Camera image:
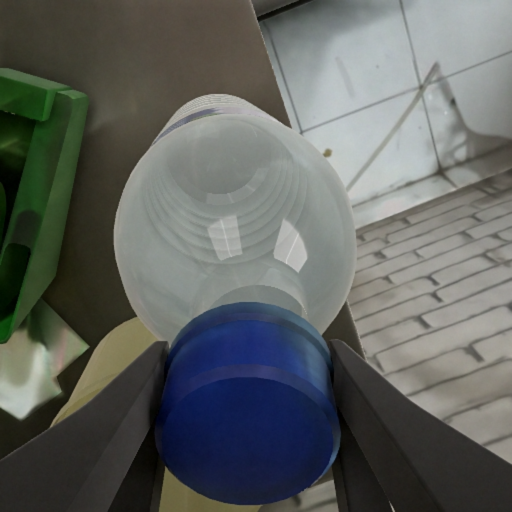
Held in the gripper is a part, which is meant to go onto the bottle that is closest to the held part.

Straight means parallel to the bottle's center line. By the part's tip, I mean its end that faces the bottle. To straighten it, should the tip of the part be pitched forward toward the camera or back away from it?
The tip should be pitched back away from the camera.
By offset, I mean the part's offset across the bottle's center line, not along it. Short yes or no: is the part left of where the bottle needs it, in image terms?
Yes
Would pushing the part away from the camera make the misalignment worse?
Yes
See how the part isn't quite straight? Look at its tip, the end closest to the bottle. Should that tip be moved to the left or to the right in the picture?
Left
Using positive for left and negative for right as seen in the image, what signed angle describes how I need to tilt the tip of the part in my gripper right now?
6.6°
